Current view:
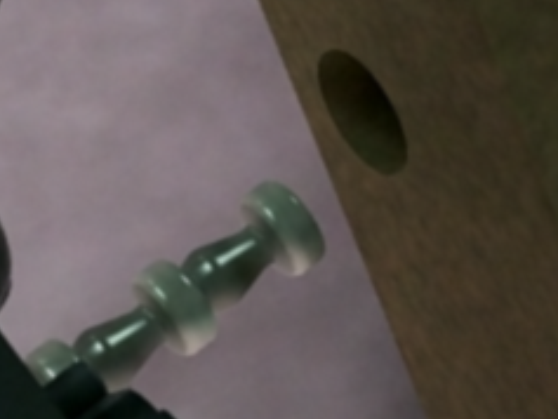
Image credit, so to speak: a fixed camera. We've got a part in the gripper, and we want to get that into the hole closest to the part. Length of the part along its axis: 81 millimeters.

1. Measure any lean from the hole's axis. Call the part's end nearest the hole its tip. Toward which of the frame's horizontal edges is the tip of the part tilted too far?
Toward the top edge
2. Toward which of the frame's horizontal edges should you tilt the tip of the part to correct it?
Toward the bottom edge
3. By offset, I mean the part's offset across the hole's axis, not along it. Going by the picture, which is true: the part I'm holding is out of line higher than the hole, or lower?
lower
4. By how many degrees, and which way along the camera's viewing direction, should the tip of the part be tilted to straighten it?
6° away from the camera
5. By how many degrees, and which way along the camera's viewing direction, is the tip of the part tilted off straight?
6° toward the camera
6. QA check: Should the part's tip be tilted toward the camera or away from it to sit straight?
The tip should be tilted 6° away from the camera.
